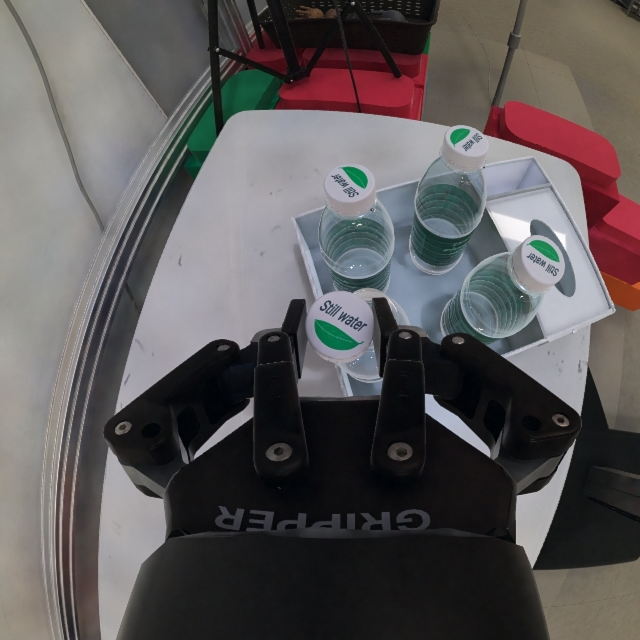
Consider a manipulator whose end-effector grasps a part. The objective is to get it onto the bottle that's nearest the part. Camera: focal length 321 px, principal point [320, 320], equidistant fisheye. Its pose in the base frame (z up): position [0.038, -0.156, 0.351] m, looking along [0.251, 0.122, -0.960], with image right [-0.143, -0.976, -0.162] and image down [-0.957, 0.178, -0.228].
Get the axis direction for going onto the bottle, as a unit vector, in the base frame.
[0.00, 0.00, -1.00]

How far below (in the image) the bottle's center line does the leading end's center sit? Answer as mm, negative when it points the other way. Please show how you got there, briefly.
Leading end at [340, 330], bottle at [367, 310]
Gap along the axis ≈ 6.1 mm
Pushed straight on, it lands at [341, 332]
Its miss has a component of 20.6 px toward the bottom of the picture
Scale that way ≈ 1.9 px/mm
Offset = 20.6 / 1.9 = 10.8 mm
Final answer: 10.8

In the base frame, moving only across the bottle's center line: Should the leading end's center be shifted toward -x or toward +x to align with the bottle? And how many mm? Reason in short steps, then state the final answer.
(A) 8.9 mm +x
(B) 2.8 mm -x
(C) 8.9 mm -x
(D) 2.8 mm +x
Move to the right ≈ 13.7 mm, along [-0.14, -0.99, 0.00]
Move toward the bottom of the picture ≈ -10.9 mm, along [-0.99, 0.14, 0.00]
x: 13.7 × -0.14 + -10.9 × -0.99 = 8.9 mm
Final answer: A

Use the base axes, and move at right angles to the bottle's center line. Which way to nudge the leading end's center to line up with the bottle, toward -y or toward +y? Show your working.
Move to the right ≈ 13.7 mm, along [-0.14, -0.99, 0.00]
Move toward the bottom of the picture ≈ -10.9 mm, along [-0.99, 0.14, 0.00]
y: 13.7 × -0.99 + -10.9 × 0.14 = -15.1 mm
Final answer: -y

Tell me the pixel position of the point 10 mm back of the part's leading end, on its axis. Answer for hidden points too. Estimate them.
[340, 326]

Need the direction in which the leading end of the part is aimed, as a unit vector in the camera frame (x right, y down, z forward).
[0.07, 0.21, 0.98]

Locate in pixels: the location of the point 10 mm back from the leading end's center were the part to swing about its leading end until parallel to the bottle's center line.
[338, 325]
